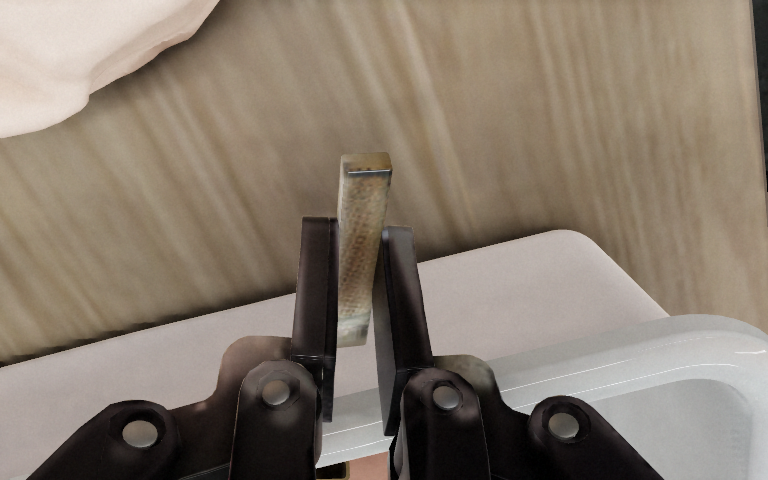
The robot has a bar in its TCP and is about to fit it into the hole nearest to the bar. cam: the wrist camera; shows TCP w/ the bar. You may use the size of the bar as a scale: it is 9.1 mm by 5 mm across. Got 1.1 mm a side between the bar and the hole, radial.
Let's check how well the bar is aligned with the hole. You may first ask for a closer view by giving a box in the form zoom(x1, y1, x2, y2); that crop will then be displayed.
zoom(190, 200, 470, 480)
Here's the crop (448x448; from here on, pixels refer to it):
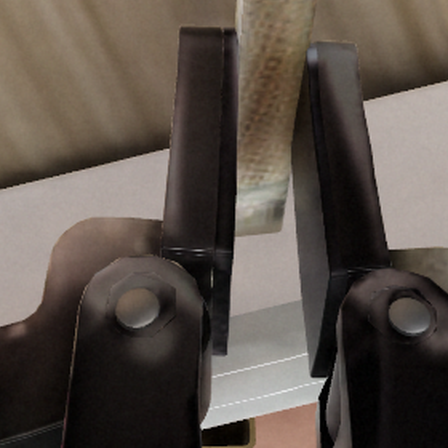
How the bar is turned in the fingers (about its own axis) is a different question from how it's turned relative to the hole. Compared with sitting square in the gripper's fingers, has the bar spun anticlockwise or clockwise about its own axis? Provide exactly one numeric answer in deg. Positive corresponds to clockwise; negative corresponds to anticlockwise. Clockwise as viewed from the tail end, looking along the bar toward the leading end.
-9
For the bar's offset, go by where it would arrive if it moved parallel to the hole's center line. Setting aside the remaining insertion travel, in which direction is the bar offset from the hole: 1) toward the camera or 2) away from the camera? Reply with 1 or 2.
2
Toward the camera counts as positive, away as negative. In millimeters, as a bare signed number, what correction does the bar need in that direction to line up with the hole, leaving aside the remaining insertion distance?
9
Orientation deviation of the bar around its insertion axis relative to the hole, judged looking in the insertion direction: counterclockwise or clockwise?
counterclockwise
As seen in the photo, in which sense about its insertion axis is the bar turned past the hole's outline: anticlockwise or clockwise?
anticlockwise
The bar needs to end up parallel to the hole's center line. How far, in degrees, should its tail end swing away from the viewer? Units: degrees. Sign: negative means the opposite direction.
-1
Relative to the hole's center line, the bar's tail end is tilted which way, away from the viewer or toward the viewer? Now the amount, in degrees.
away, 1°
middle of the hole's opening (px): (220, 427)
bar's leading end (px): (251, 223)
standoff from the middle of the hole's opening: 61 mm
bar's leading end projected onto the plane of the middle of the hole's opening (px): (233, 384)
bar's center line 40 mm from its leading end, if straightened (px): (271, 58)
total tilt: 1°
